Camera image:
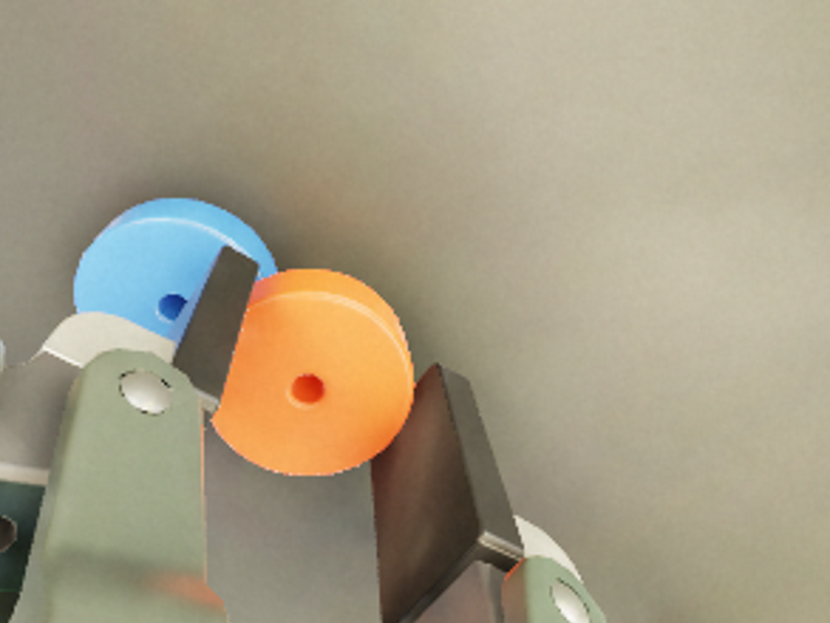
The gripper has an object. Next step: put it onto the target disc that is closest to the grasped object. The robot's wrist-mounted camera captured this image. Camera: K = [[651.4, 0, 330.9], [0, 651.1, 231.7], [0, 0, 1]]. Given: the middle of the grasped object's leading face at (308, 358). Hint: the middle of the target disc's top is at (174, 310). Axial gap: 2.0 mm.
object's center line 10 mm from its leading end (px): (307, 391)
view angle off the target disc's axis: 34 deg
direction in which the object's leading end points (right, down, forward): [-0.01, -0.36, 0.93]
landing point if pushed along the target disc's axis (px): (309, 351)
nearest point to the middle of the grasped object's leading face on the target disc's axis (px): (171, 316)

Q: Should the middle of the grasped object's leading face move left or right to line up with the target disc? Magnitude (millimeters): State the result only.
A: left, 24.8 mm

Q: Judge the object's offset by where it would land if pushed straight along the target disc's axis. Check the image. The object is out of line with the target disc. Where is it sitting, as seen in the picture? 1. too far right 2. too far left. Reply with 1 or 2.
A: 1

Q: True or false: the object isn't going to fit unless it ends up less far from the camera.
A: True
